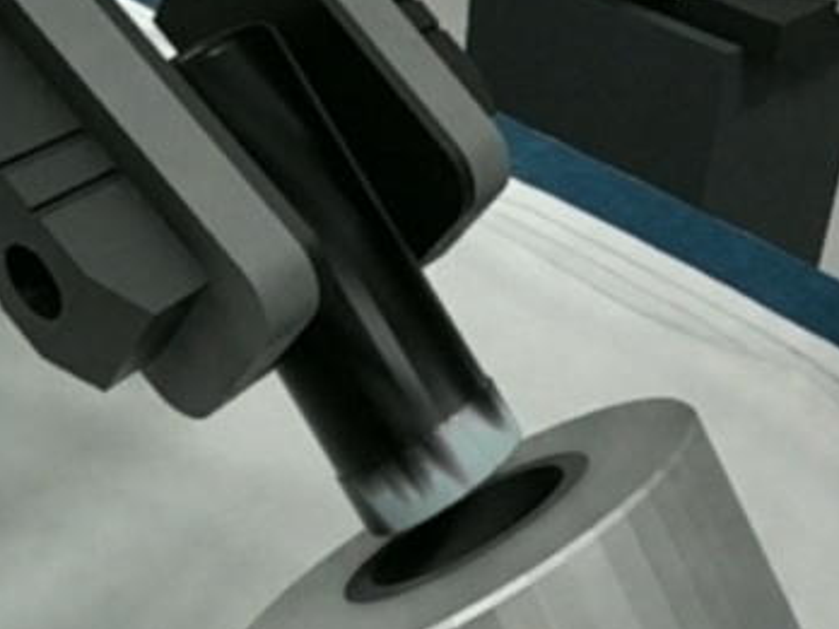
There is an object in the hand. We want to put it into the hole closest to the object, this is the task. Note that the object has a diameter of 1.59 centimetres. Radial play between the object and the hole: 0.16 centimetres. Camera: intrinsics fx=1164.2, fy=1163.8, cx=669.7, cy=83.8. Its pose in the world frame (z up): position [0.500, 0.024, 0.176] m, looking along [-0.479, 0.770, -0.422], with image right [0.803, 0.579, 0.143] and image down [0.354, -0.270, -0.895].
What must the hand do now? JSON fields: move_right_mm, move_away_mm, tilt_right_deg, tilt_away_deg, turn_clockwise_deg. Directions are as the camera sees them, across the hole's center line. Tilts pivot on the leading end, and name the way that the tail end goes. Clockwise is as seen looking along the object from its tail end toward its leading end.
{"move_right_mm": 0.1, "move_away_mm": -0.5, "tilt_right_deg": 5, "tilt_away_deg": 3, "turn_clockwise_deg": 0}
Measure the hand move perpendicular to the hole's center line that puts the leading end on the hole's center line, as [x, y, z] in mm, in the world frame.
[0.4, -0.1, 0.3]
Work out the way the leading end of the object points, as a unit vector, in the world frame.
[0.67, 0.10, -0.73]
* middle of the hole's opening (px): (468, 522)
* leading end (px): (447, 481)
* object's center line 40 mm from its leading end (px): (219, 100)
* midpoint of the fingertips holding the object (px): (312, 227)
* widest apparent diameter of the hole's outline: 223 px
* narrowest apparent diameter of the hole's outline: 51 px
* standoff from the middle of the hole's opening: 0.0041 m
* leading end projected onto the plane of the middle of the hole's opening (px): (466, 521)
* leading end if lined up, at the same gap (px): (449, 481)
